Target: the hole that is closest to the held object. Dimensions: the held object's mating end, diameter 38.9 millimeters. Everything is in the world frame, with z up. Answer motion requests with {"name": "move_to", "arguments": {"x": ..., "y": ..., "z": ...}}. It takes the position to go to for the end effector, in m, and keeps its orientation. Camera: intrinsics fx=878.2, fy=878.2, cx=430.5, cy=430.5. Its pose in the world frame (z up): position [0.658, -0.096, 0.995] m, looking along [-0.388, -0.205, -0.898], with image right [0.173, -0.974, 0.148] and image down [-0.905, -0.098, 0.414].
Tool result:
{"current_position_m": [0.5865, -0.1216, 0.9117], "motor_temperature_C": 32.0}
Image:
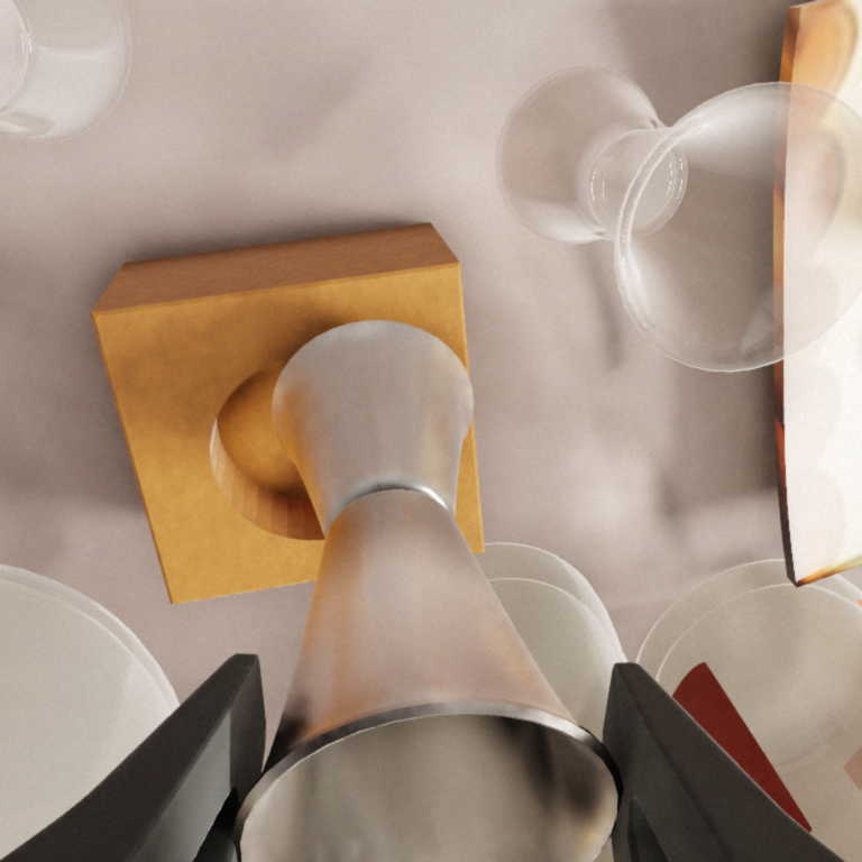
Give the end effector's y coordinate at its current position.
-0.1216 m
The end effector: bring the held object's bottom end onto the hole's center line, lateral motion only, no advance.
{"name": "move_to", "arguments": {"x": 0.5703, "y": -0.1126, "z": 0.9117}}
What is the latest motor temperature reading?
32.0 C
